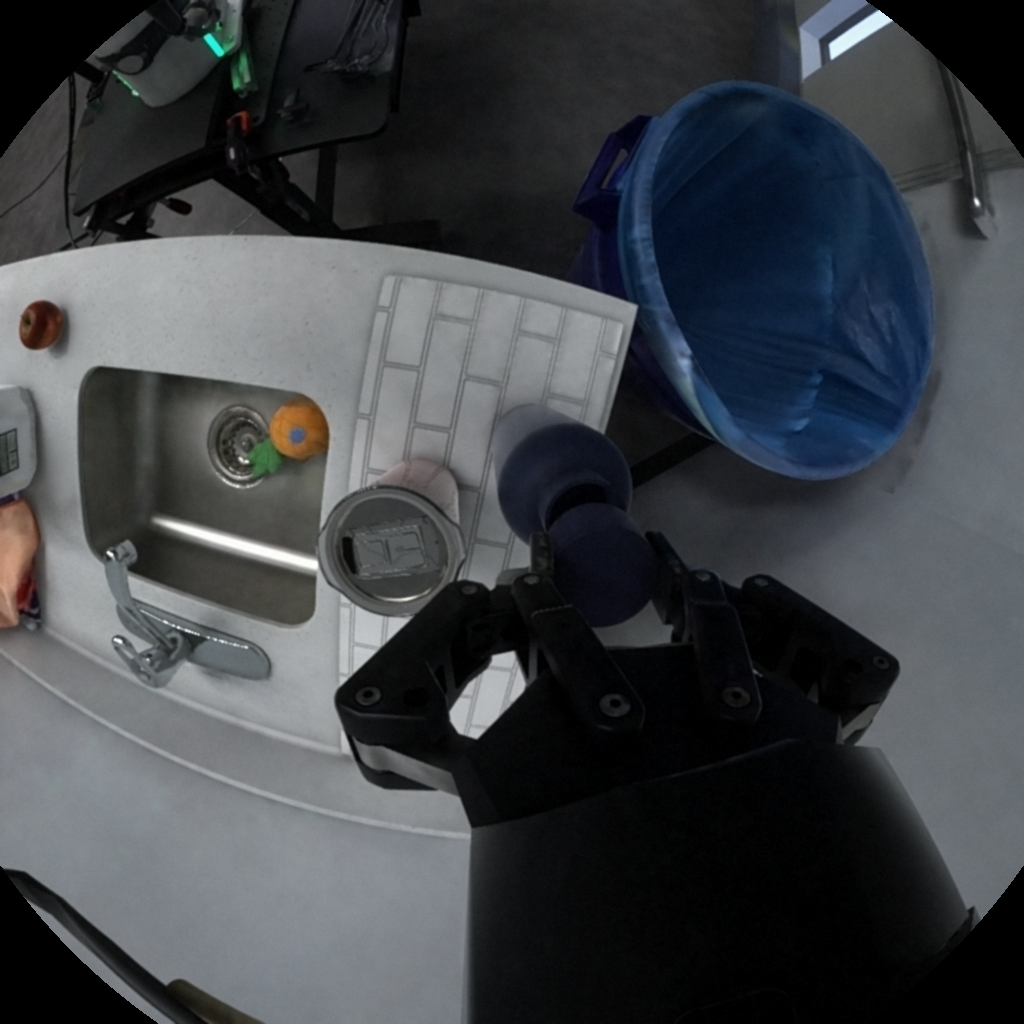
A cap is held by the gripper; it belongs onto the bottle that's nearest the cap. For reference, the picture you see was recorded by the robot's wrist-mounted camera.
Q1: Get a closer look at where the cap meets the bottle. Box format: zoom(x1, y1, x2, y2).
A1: zoom(460, 440, 670, 650)
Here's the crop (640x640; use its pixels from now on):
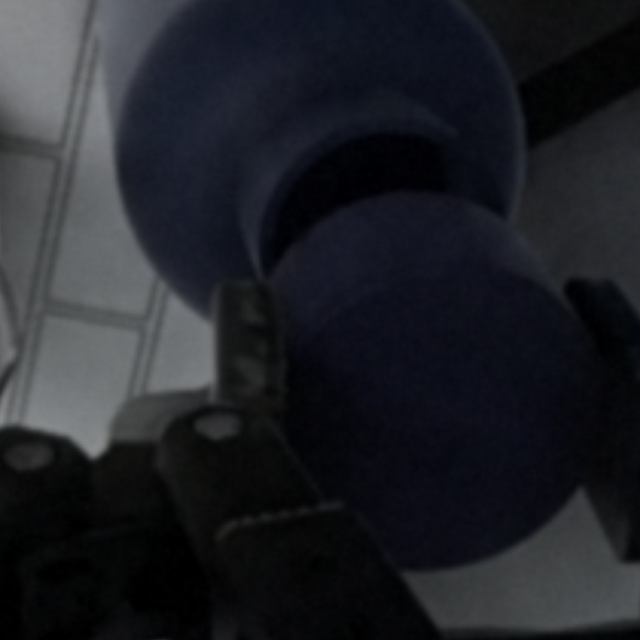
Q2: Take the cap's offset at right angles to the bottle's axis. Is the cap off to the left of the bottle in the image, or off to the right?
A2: It's off to the right.
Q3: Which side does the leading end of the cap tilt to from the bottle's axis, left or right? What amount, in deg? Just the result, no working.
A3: 5° right
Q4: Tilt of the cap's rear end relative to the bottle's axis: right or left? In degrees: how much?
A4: 5° left
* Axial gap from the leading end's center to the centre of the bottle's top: 9.0 mm
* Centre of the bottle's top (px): (385, 243)
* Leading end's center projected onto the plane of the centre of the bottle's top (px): (390, 310)
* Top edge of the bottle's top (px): (392, 116)
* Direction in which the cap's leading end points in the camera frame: [0.02, -0.33, 0.94]
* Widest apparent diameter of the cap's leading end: 306 px
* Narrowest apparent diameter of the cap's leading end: 273 px
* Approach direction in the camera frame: [-0.07, -0.31, 0.95]
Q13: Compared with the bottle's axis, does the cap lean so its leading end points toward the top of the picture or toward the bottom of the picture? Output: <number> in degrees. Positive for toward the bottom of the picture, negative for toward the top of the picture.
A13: -1
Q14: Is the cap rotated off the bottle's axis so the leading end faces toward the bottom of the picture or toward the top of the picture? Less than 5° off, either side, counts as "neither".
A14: neither
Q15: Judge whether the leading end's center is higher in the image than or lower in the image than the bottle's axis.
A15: Lower
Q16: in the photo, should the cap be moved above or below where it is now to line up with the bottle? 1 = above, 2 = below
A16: 1
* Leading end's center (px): (405, 335)
